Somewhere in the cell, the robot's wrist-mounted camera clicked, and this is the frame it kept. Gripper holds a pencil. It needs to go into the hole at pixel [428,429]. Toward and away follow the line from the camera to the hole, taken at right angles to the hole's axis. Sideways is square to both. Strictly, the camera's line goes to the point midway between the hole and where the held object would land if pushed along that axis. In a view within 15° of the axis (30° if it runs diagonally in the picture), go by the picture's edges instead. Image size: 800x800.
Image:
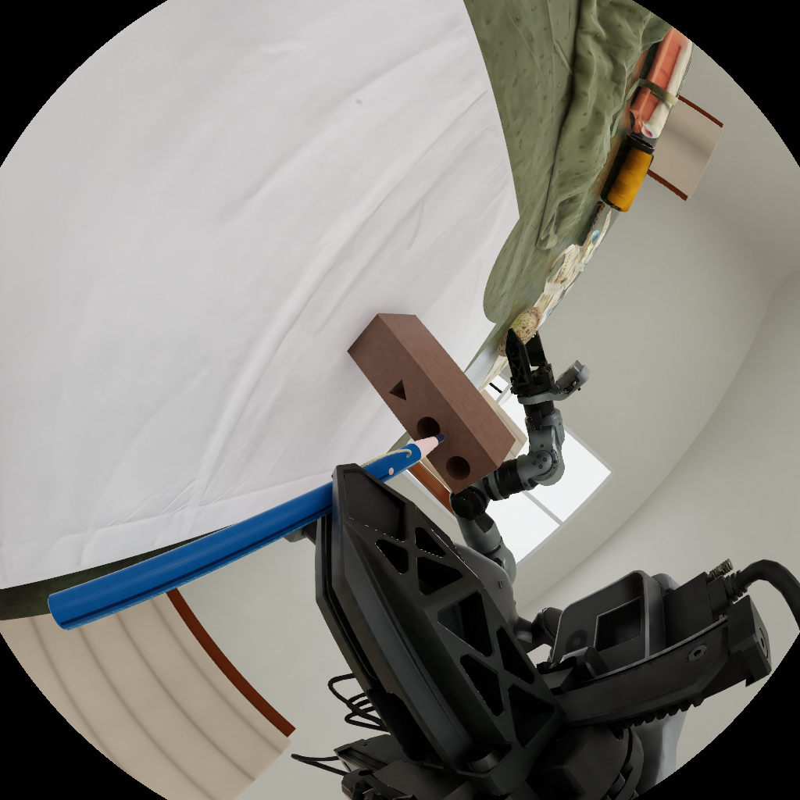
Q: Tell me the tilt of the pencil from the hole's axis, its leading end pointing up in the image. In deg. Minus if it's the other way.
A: -4.5
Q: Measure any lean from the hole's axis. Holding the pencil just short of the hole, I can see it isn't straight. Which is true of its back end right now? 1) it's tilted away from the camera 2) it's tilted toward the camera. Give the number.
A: 1
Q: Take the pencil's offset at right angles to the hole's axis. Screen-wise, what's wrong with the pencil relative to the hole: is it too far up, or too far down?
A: It's too far down on the screen.
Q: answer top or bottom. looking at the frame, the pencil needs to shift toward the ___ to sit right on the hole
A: top
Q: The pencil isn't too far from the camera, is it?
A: No, it isn't.
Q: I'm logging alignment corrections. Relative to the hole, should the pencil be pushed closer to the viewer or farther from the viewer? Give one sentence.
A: It should be pushed farther from the viewer.
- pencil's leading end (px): (443, 435)
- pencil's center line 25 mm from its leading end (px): (406, 456)
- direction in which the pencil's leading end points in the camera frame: [0.60, -0.18, 0.78]
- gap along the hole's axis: 1.1 mm
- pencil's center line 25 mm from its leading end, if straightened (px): (413, 458)
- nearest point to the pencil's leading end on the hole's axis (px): (427, 430)
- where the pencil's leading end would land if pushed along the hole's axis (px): (444, 435)
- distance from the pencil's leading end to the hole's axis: 7.6 mm
